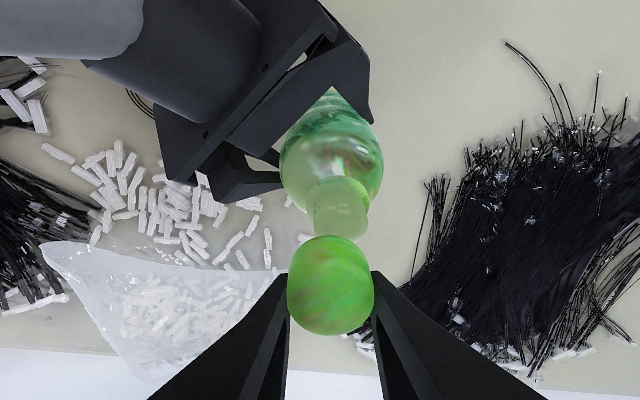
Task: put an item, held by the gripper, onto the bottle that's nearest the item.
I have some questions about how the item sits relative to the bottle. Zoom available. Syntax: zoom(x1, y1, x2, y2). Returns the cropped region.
zoom(250, 150, 440, 340)
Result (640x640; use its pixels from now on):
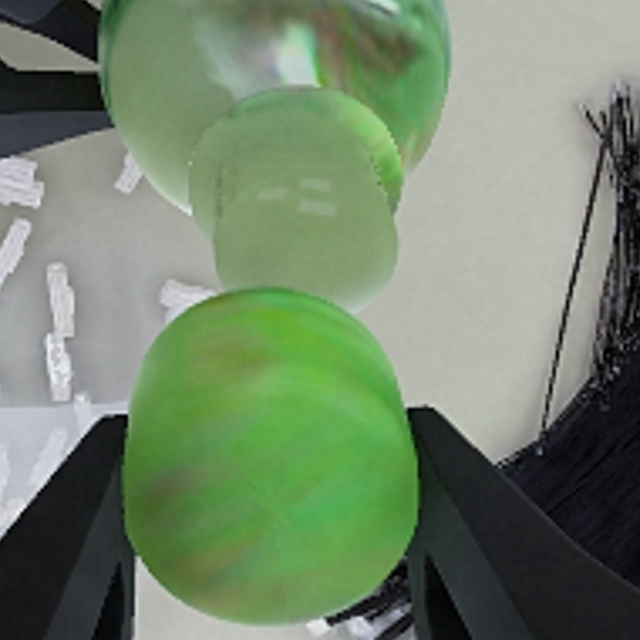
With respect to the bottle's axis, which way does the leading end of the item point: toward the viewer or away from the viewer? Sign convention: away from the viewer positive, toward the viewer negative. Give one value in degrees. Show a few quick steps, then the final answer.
If it were straight, the item would be seen about 43° from end-on
It's seen about 30° from end-on
Its rear end leans 43 - 30 = 13° toward the viewer, so its leading end points away from the viewer
Final answer: +13
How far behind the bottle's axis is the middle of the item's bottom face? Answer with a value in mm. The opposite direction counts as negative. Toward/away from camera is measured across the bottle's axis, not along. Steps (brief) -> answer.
Leading end at [264, 405], bottle at [306, 254]
Gap along the axis ≈ 24.4 mm
Pushed straight on, it lands at [255, 277]
Its miss has a component of 17.2 px away from the viewer
Scale that way ≈ 6.22 px/mm
Offset = 17.2 / 6.22 = 2.8 mm
Final answer: +2.8
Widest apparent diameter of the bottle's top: 186 px
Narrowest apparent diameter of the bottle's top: 151 px
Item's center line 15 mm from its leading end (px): [269, 482]
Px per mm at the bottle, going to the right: 7.7
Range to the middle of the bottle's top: 14.3 cm
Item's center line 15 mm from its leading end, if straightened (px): [272, 508]
